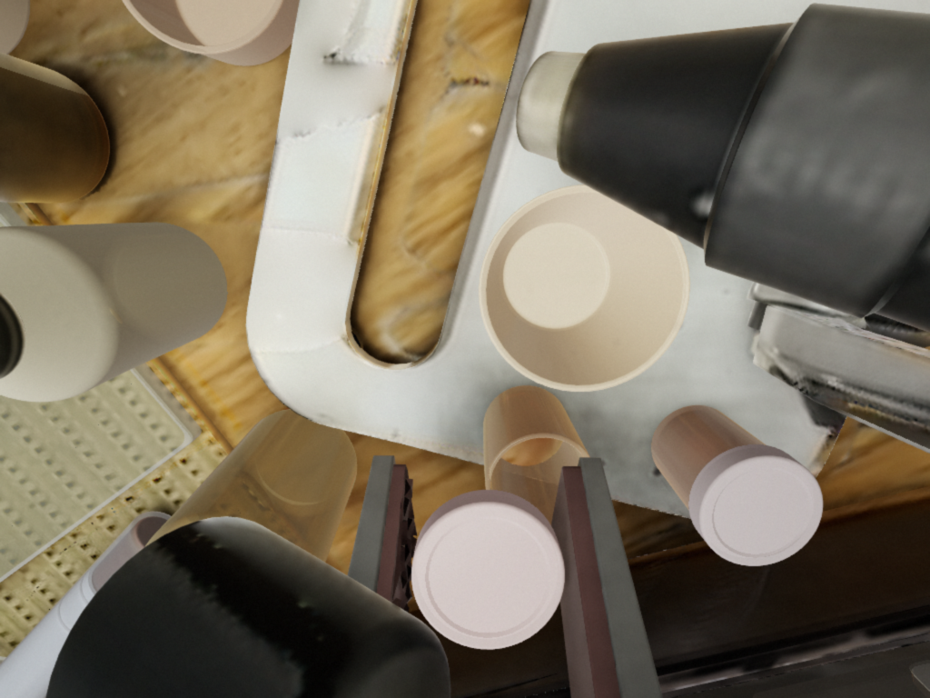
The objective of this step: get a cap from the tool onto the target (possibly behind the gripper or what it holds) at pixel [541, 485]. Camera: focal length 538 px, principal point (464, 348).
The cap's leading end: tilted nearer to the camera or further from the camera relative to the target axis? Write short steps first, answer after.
If it were straight, the cap would be seen about 36° from end-on
It's seen about 26° from end-on
Its tail end leans 36 - 26 = 10° nearer to the camera, so its leading end points further from the camera
Answer: further
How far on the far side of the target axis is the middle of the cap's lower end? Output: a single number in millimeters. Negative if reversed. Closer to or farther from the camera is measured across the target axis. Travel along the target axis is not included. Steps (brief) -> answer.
Leading end at (487, 560), target at (541, 485)
Gap along the axis ≈ 17.5 mm
Pushed straight on, it lands at (482, 503)
Its miss has a component of 7.9 px further from the camera
Scale that way ≈ 4.7 px/mm
Offset = 7.9 / 4.7 = 1.7 mm
Answer: +1.7
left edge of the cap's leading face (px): (415, 571)
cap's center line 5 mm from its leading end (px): (487, 575)
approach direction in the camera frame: [0.00, -0.25, 0.97]
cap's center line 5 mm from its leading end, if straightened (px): (488, 580)
